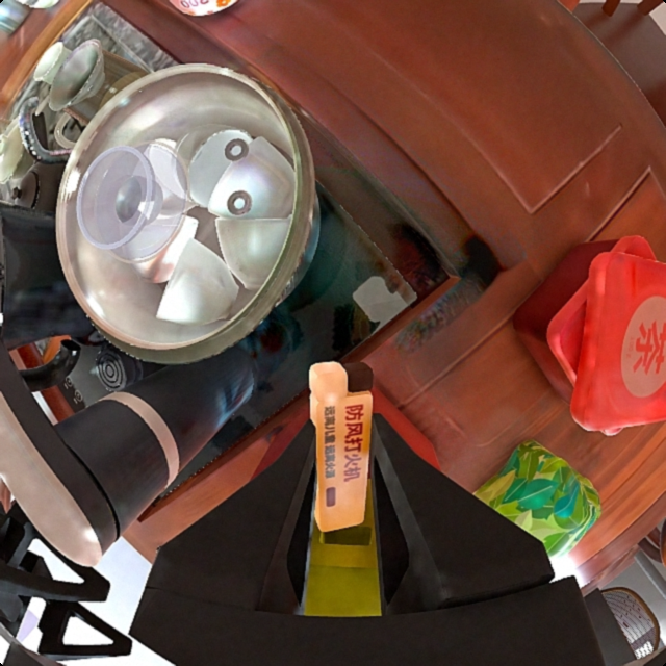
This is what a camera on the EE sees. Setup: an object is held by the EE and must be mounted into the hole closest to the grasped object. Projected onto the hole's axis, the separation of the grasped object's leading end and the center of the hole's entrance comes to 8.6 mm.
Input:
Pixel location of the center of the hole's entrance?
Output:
[346, 535]
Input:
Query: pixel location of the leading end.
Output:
[339, 521]
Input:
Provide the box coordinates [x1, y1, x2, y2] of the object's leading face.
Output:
[315, 509, 363, 534]
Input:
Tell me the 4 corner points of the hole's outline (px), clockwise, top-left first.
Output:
[322, 524], [372, 526], [371, 545], [318, 543]
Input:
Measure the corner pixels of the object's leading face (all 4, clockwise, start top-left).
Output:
[315, 518], [356, 509], [363, 524], [320, 534]
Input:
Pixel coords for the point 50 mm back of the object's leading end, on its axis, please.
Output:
[340, 425]
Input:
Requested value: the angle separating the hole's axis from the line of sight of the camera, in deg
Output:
43.8°
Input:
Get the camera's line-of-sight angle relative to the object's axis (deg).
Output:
41.2°
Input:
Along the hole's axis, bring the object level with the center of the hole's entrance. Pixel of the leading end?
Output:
[339, 534]
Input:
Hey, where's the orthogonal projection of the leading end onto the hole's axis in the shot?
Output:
[346, 522]
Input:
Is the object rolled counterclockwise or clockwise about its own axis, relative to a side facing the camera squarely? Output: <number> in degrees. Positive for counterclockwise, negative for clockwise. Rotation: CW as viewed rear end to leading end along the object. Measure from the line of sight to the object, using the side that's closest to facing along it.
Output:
17.5
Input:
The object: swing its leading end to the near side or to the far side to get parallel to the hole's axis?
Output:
near side
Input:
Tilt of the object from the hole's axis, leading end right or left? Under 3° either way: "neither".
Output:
neither
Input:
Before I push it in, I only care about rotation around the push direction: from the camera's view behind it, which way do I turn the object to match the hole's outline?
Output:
Clockwise
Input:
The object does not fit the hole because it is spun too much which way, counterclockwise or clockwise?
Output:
counterclockwise
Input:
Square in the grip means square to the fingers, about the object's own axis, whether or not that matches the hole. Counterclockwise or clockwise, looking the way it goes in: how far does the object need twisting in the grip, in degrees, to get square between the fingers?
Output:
clockwise, 17.1 degrees
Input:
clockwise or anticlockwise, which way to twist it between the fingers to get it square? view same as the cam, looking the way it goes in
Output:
clockwise
